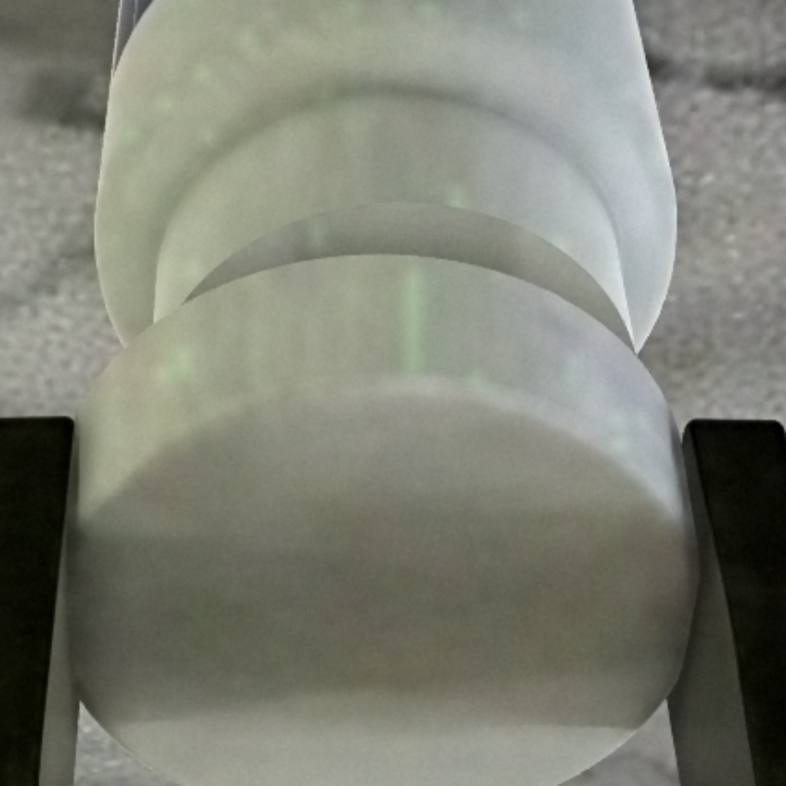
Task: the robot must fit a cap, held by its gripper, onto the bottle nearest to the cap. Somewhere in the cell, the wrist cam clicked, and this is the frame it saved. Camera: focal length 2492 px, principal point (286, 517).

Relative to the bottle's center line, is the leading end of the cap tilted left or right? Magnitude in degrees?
0.0°

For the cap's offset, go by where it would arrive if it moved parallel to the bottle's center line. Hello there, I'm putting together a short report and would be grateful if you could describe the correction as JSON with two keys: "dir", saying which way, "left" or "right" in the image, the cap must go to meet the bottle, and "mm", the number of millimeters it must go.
{"dir": "right", "mm": 2.2}

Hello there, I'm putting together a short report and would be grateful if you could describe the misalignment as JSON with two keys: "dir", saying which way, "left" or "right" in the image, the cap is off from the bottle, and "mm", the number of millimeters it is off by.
{"dir": "left", "mm": 2.2}

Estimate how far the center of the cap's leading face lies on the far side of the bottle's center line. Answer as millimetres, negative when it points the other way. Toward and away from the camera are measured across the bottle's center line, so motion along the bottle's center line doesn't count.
-5.9

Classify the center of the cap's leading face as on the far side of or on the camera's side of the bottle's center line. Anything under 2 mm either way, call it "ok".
camera's side

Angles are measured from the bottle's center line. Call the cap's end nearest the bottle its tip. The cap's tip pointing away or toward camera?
toward

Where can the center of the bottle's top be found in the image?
(394, 411)

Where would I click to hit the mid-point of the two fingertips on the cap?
(369, 495)

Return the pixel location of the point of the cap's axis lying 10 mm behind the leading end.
(375, 593)

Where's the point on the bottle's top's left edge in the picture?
(148, 424)

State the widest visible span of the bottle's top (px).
494

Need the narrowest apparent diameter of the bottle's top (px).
392

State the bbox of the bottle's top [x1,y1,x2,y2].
[149, 203, 641, 595]

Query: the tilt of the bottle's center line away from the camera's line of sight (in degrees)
37.1

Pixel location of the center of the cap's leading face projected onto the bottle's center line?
(402, 556)

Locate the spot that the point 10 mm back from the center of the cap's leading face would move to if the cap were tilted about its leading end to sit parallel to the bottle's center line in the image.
(374, 585)

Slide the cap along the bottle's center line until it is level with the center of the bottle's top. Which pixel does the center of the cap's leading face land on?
(364, 355)

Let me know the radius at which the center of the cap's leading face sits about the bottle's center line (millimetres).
6.2
